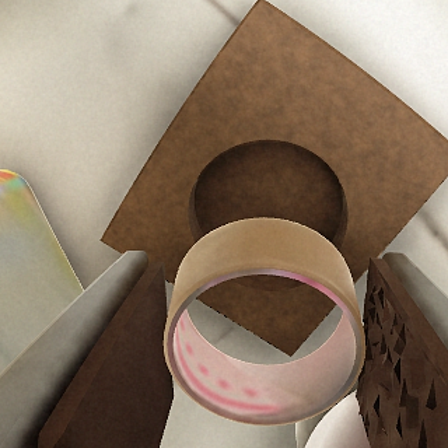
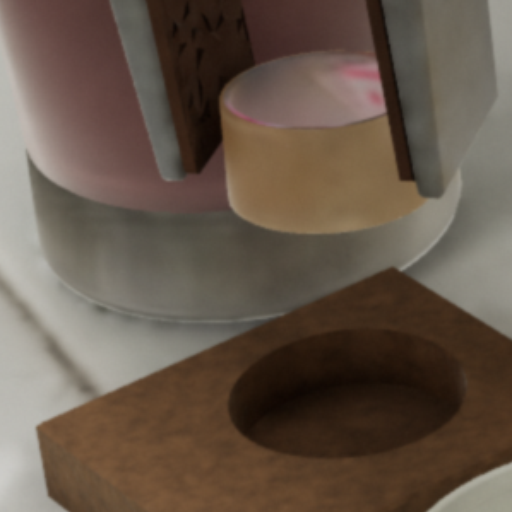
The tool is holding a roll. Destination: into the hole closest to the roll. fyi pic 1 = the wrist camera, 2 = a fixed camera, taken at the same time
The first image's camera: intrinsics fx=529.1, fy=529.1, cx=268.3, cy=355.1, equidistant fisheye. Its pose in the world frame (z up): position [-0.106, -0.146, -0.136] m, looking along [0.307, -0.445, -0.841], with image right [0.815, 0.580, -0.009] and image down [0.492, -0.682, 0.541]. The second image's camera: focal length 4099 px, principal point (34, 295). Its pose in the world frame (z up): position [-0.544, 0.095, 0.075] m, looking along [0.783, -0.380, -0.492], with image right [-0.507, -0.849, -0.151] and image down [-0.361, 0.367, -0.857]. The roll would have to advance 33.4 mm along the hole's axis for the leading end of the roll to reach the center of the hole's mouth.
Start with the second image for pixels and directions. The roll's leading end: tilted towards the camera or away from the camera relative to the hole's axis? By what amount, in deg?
towards, 3.9 degrees
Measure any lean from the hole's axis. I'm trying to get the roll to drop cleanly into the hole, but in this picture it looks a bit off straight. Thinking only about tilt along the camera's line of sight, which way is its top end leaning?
Away from the camera
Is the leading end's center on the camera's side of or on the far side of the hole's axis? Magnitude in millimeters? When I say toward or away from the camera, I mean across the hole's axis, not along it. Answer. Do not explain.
far side, 3.9 mm
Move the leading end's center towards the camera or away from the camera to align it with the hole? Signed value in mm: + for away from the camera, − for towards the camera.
-3.9
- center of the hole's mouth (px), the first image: (267, 219)
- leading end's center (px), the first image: (263, 301)
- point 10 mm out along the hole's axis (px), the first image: (266, 233)
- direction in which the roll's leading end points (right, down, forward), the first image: [0.00, -0.60, 0.80]
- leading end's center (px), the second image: (335, 188)
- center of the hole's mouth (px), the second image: (349, 391)
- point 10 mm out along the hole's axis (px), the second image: (342, 336)
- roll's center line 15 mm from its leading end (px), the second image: (325, 96)
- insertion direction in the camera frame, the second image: [0.15, 0.86, 0.49]
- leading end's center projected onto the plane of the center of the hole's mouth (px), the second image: (360, 377)
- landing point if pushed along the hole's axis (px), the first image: (266, 236)
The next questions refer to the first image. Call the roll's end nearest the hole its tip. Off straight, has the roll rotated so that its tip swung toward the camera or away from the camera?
Toward the camera
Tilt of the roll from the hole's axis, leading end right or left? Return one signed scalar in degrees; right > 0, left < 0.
-0.6
